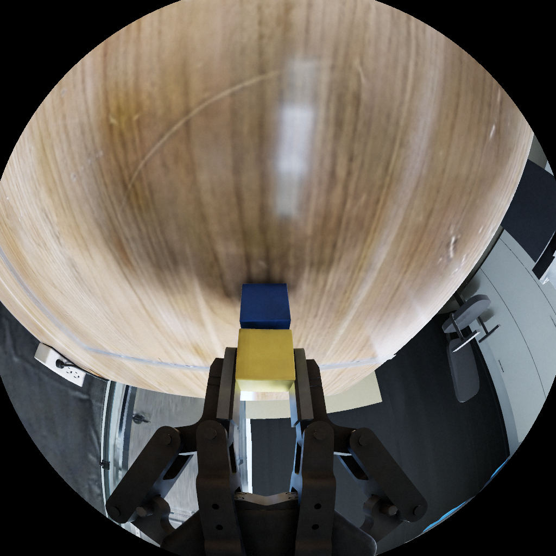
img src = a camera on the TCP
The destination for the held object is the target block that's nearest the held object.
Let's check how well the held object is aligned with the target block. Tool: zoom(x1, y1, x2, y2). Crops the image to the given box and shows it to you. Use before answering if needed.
zoom(210, 310, 320, 420)
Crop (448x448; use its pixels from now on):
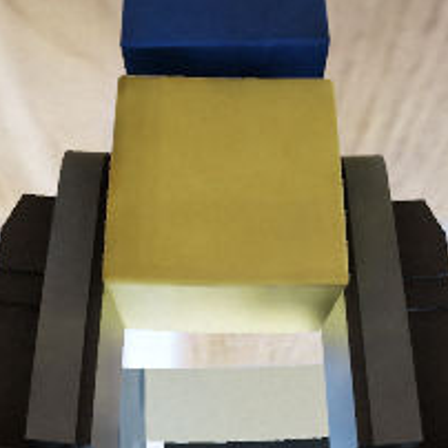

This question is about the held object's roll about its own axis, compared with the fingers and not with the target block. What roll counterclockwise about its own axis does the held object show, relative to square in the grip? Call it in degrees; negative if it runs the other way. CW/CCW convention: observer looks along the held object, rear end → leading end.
-1

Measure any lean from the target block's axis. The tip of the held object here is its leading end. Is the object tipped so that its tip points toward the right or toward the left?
Its tip points toward the right.

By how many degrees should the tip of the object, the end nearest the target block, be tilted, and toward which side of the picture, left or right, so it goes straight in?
2° to the left

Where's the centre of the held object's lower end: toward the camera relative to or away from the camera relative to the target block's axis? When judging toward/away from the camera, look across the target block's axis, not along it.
away

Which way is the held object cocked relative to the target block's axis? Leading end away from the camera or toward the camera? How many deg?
toward, 1 degree

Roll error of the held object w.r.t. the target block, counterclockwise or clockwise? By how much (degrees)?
clockwise, 1 degree
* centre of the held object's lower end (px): (224, 123)
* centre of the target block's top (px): (225, 95)
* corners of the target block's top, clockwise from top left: (117, 45), (333, 42), (315, 134), (137, 138)
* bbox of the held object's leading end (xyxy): [117, 72, 335, 162]
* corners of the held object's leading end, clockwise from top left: (117, 72), (335, 77), (311, 162), (133, 159)
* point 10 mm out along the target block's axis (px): (227, 164)
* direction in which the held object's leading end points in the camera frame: [-0.03, -0.72, 0.69]
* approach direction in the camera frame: [-0.06, -0.72, 0.70]
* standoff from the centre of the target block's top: 3 mm
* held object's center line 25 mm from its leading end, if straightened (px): (230, 306)
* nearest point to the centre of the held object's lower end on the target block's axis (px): (226, 114)
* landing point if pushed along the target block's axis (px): (223, 105)
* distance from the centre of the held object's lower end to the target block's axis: 3 mm
